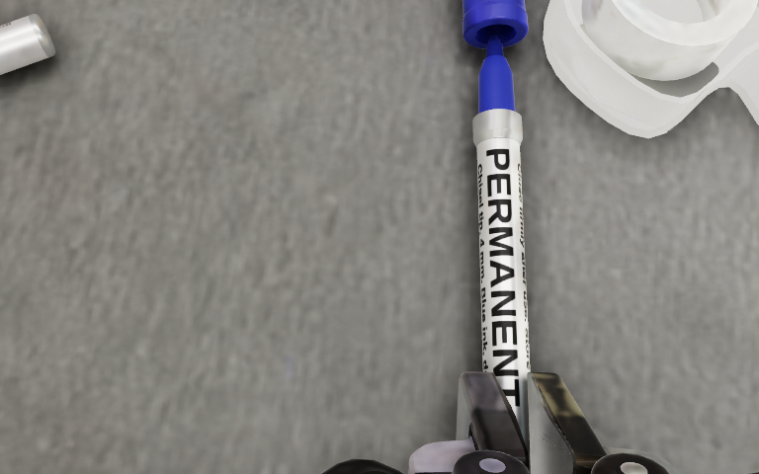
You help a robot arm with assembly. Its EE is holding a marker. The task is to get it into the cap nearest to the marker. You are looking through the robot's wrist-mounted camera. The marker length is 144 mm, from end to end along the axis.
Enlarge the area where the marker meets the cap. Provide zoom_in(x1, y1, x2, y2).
zoom_in(400, 0, 570, 170)
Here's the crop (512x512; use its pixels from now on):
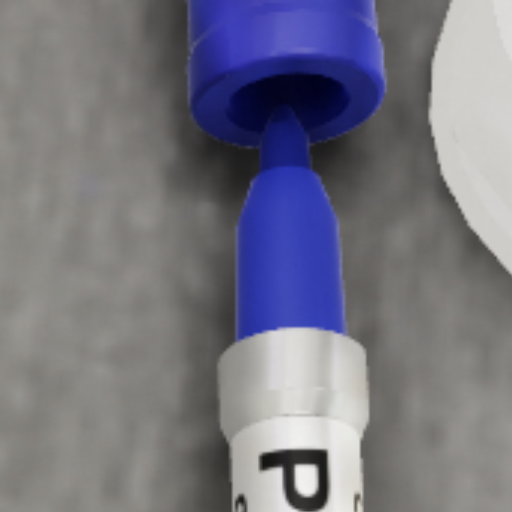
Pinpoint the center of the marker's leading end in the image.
(282, 109)
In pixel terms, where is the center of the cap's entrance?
(287, 104)
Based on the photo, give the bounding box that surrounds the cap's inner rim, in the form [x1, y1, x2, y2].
[228, 75, 346, 132]
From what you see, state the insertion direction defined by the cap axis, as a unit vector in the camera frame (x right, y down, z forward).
[-0.03, -0.97, 0.25]
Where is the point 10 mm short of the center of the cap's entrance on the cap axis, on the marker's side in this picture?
(295, 216)
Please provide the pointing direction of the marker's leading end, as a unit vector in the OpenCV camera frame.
[0.01, -0.95, 0.32]
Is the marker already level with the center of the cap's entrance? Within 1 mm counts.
yes
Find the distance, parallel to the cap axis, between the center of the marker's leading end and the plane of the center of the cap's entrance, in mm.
0 mm
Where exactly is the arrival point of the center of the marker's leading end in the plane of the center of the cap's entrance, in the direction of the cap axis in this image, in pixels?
(282, 104)
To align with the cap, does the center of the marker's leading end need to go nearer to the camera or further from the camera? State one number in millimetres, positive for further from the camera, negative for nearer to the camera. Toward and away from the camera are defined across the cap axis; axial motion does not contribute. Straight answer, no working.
0
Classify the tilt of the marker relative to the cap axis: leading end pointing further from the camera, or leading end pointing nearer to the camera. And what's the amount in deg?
5° further
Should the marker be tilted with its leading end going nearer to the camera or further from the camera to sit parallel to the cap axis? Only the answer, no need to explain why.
nearer
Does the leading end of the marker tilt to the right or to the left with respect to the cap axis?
right
